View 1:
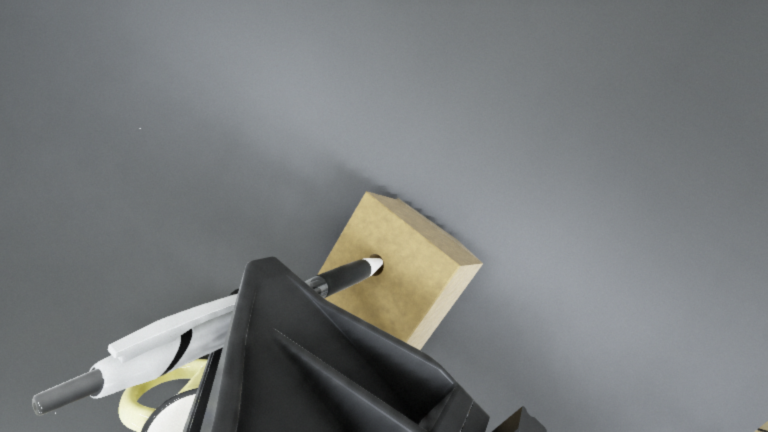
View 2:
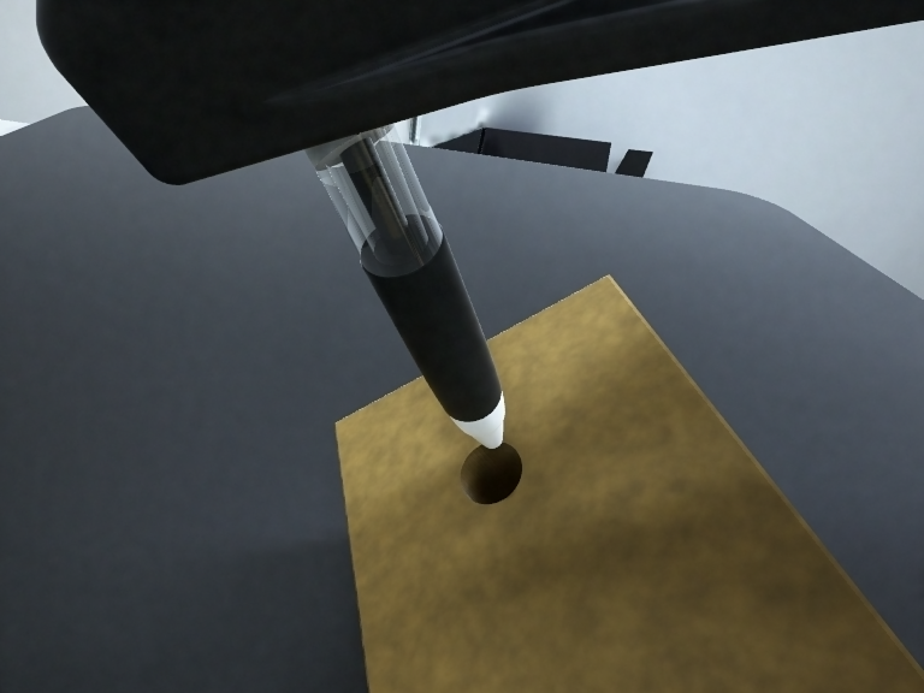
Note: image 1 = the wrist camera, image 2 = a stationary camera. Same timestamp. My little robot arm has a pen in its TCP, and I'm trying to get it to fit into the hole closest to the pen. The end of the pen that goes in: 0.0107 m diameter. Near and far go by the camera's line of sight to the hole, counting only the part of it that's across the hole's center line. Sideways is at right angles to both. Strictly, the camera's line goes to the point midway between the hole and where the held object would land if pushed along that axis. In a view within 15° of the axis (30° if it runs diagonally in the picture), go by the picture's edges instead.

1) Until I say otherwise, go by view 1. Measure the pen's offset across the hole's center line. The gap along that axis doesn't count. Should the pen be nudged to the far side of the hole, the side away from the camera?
Yes
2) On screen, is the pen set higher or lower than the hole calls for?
higher
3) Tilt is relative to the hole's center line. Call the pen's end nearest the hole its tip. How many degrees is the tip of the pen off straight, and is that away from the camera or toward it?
3°, away from the camera
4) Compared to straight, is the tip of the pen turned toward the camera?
No
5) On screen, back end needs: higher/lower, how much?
Higher, 10°
